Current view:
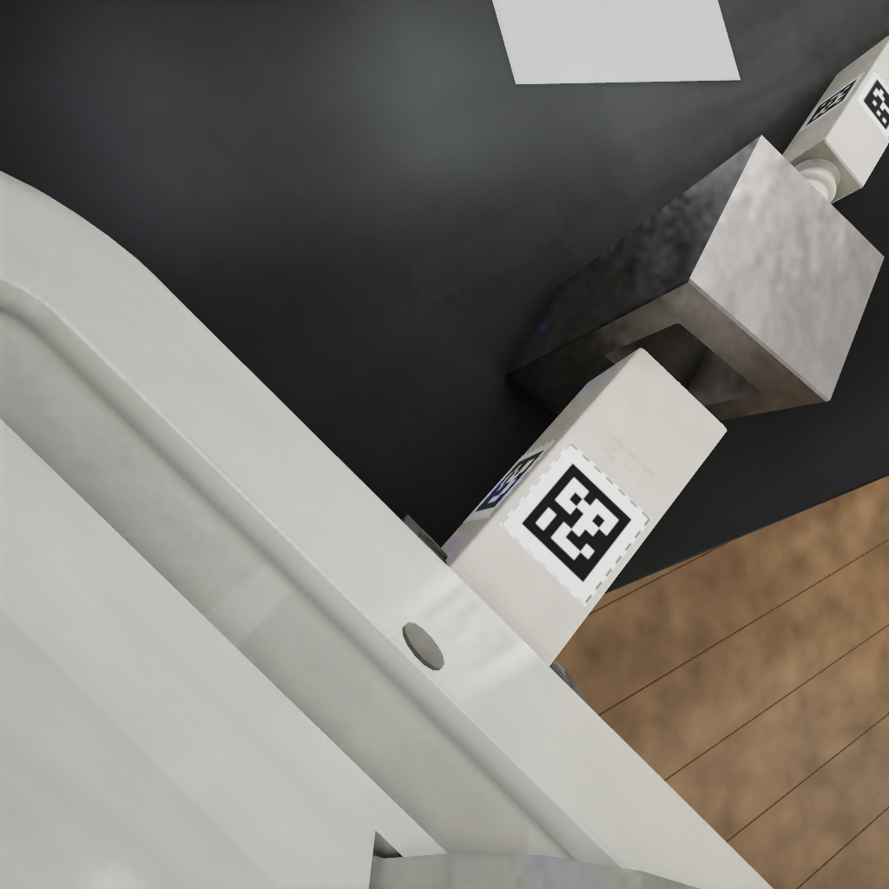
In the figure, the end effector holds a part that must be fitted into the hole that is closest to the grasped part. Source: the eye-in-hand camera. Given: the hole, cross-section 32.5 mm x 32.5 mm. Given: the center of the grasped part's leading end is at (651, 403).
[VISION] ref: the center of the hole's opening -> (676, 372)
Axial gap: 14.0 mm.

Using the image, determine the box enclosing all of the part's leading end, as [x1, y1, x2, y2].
[587, 345, 729, 450]

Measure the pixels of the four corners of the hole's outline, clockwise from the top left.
(603, 355), (678, 322), (762, 393), (675, 411)

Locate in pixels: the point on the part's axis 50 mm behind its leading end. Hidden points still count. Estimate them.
(545, 531)

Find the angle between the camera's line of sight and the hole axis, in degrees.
58°

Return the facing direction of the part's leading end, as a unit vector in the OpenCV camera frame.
[0.67, -0.70, 0.27]

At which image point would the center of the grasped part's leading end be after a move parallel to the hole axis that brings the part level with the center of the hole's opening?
(670, 364)

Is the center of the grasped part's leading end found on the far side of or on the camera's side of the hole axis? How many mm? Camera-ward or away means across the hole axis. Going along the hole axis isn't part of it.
camera's side, 3 mm

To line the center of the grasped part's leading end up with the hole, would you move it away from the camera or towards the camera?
away

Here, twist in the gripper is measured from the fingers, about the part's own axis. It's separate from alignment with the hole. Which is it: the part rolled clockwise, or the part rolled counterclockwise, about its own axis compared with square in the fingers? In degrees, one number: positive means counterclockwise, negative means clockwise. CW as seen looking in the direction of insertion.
1

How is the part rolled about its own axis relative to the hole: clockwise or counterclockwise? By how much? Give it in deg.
counterclockwise, 9°

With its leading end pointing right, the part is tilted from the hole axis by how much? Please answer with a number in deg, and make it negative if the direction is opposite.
11

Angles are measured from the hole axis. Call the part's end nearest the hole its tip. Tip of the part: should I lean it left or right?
Left.

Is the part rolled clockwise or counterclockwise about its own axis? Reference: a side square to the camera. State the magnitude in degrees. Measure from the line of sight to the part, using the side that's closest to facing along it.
clockwise, 15°

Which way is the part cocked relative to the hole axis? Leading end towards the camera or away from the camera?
away

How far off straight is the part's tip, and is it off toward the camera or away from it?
5°, away from the camera
